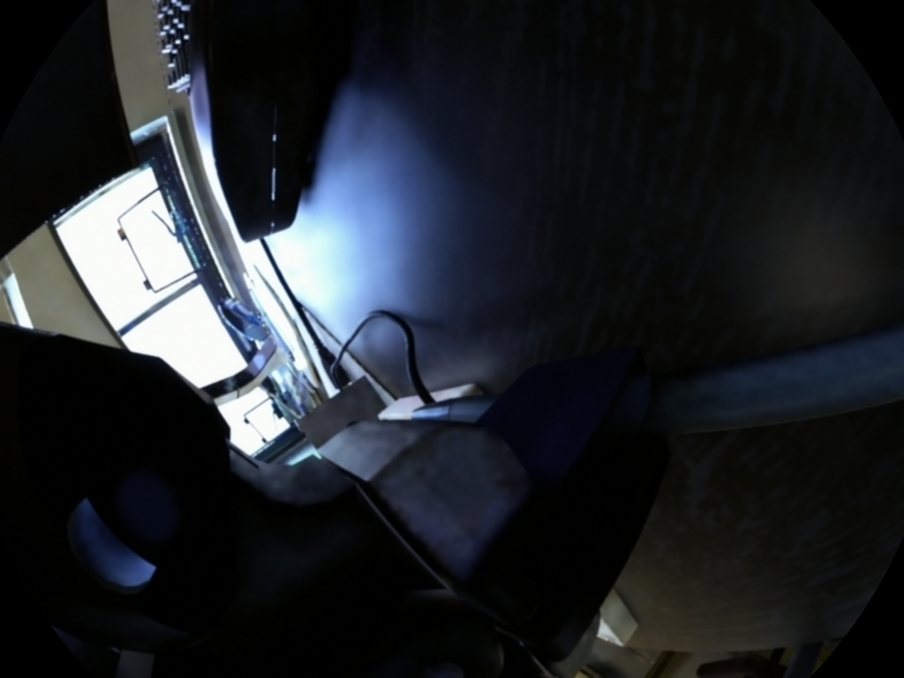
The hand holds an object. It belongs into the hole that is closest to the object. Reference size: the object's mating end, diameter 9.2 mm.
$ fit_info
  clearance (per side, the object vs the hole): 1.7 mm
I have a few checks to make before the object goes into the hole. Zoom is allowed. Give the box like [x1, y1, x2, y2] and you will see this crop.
[290, 320, 480, 510]
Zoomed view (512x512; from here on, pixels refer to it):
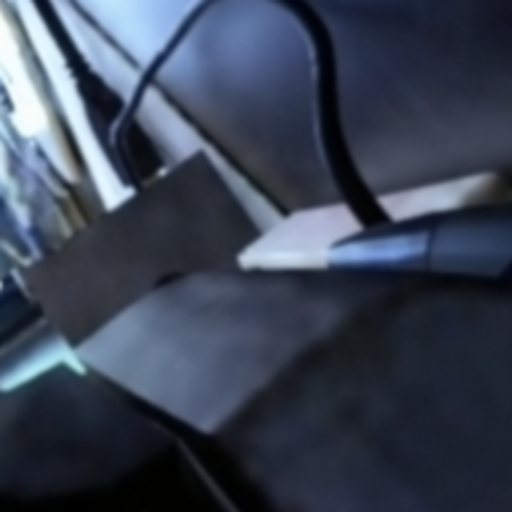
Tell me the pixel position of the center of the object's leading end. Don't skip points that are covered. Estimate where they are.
(342, 258)
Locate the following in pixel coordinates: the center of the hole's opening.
(176, 296)
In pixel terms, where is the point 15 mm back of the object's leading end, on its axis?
(425, 258)
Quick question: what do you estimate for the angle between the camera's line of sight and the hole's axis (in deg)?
7
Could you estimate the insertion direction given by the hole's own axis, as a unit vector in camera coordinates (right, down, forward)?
[-0.39, 0.28, 0.88]
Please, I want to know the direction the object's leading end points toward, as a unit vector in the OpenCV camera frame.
[-0.60, 0.19, 0.78]
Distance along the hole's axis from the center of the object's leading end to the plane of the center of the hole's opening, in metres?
Hard to tell from nearly end-on: about 0.1280 to 0.1530 m. A look from the side would help.
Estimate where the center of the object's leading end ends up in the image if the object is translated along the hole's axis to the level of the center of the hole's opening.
(176, 294)
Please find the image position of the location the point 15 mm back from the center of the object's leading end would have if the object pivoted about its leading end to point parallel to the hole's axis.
(391, 246)
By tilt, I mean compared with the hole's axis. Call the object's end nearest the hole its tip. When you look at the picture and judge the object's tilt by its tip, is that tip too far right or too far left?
The tip is too far left.
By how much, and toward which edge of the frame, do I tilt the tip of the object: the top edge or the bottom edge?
3° toward the bottom edge
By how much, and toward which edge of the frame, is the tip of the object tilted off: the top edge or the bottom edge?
3° toward the top edge
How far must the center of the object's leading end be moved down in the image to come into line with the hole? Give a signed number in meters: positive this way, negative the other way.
0.0005
